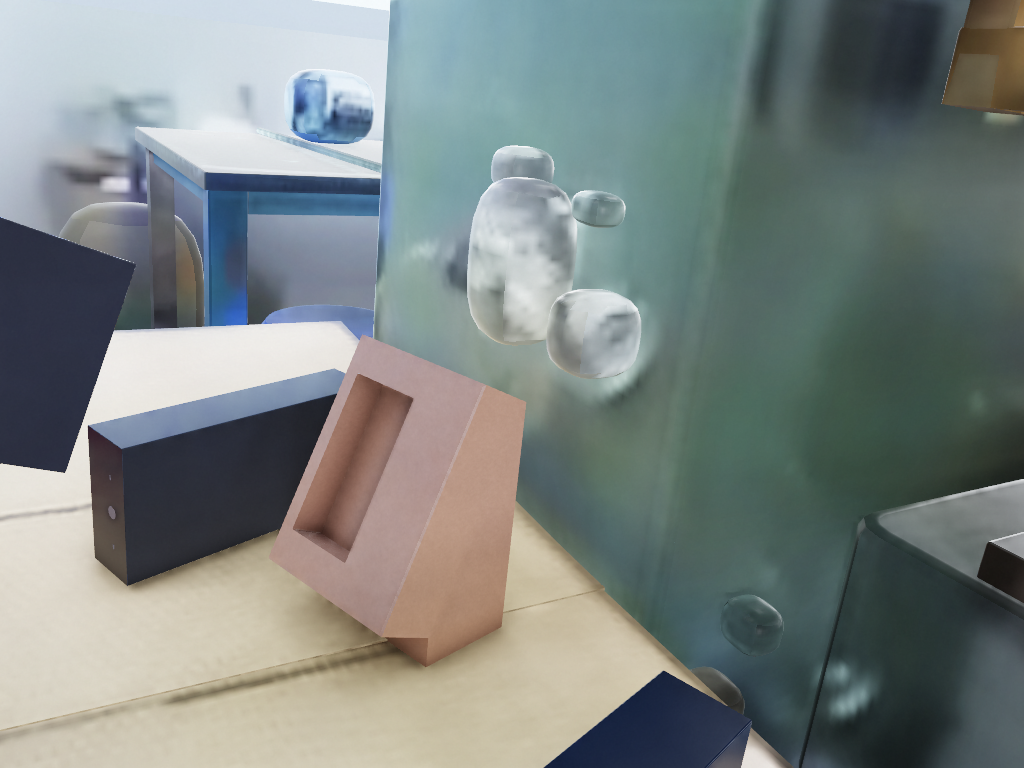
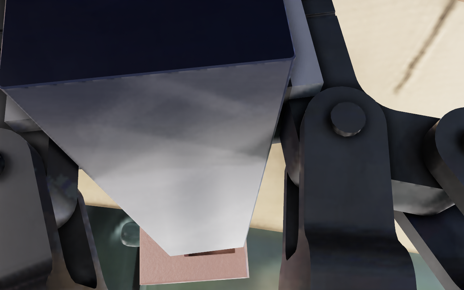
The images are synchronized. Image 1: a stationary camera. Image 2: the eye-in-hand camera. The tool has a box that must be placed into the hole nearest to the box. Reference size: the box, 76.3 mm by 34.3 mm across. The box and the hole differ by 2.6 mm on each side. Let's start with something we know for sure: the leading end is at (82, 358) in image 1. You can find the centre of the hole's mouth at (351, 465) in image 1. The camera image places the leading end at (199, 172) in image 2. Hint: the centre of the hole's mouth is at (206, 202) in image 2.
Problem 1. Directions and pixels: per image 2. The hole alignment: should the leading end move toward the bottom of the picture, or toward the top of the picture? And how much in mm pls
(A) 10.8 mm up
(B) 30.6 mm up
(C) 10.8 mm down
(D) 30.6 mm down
A
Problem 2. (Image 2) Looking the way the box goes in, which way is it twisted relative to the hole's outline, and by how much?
Counterclockwise, 3°
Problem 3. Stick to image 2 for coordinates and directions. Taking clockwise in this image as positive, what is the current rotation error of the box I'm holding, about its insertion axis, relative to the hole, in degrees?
-3°
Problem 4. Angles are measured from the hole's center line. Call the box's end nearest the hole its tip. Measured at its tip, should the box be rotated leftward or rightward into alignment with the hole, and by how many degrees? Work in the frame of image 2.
Rightward, 5°
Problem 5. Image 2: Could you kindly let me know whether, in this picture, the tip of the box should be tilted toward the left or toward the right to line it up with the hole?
The tip should be tilted toward the right.
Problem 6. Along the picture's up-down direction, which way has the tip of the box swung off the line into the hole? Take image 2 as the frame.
Downward
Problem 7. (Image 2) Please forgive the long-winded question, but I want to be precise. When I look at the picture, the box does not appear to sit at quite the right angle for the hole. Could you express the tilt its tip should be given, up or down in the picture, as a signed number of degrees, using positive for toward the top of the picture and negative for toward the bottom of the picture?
+3°
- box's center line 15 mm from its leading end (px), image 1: (39, 347)
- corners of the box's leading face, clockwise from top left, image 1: (96, 251), (137, 264), (66, 473), (30, 446)
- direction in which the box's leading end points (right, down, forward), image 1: [0.62, 0.22, 0.75]
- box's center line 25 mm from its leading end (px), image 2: (195, 154)
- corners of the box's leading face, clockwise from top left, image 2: (158, 106), (224, 99), (244, 247), (169, 256)
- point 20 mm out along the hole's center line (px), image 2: (203, 197)
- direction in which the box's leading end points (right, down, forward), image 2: [-0.01, 0.37, 0.93]
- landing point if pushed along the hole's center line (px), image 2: (225, 215)
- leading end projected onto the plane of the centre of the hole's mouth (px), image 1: (341, 432)
